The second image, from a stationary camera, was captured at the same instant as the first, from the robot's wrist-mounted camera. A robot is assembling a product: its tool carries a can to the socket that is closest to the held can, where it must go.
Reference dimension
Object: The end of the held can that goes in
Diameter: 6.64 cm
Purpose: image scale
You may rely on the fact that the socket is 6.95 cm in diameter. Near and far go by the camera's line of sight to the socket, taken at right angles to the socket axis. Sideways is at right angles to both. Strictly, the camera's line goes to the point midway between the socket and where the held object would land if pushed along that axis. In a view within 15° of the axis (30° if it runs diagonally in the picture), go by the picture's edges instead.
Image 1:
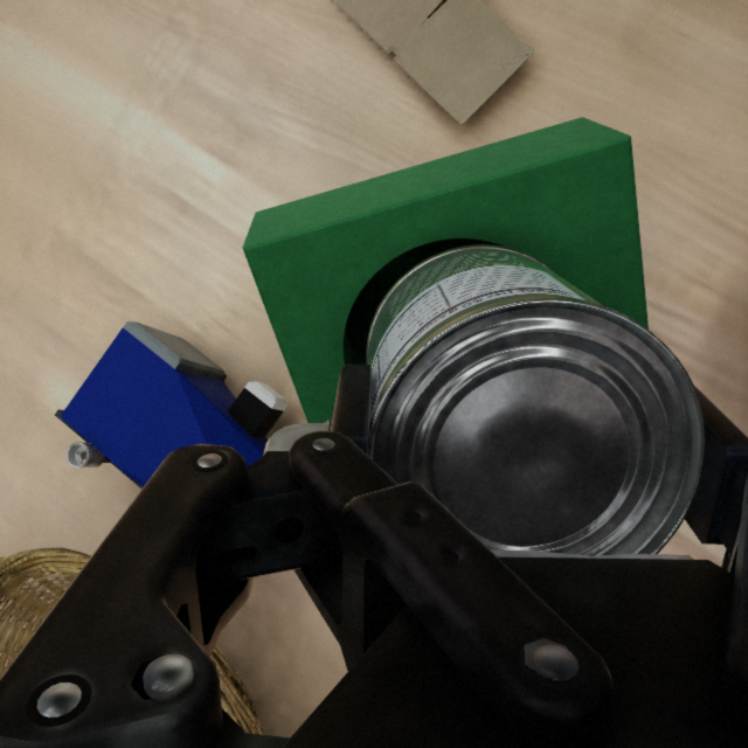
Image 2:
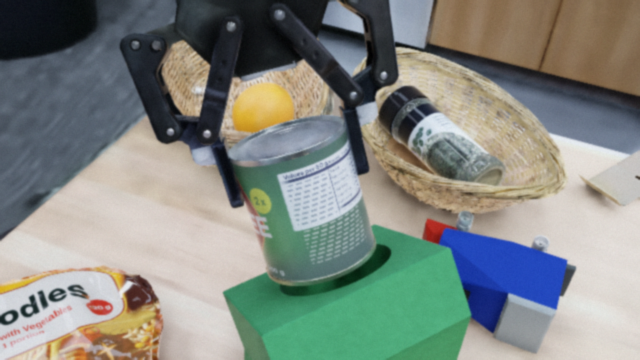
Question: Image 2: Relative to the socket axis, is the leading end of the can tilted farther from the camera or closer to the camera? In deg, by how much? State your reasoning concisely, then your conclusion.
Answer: If it were straight, the can would be seen about 73° from end-on
It's seen about 64° from end-on
Its tail end leans 73 - 64 = 9° closer to the camera, so its leading end points farther from the camera
Answer: Farther, 9°
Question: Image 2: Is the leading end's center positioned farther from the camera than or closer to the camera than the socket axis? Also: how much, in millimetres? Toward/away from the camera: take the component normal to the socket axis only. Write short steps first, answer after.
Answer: Image 2: leading end at (321, 255), socket at (335, 268)
Image 1: leading end at (476, 355), socket at (453, 346)
Let g be the gap along the axis, d the offset away from image 2's camera, and s the offset to the right in image 2
s ≈ -5.1 mm
In image 2 it looks 9.6 mm out along the axis: 0.95 g + 0.31 d = 9.6
In image 1 it looks 5.1 mm out along the axis: 0.45 g + 0.83 d - 0.33 s = 5.1
Solving: g = 10.6 mm, d = -1.7 mm
Answer: Closer, 1.7 mm
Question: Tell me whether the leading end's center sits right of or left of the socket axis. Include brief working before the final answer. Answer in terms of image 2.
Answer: Leading end at (321, 255), socket at (335, 268)
Gap along the axis ≈ 10.6 mm
Pushed straight in, it lands at (327, 272)
Its miss has a component of 8.6 px left
Scale that way ≈ 1.69 px/mm
Offset = 8.6 / 1.69 = 5.1 mm
Answer: Left
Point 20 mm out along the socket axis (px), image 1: (464, 375)
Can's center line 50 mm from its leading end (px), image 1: (509, 418)
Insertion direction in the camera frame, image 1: [-0.06, -0.46, 0.89]
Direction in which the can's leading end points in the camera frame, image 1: [-0.01, -0.32, 0.95]
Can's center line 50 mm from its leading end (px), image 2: (298, 178)
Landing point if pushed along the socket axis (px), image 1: (469, 340)
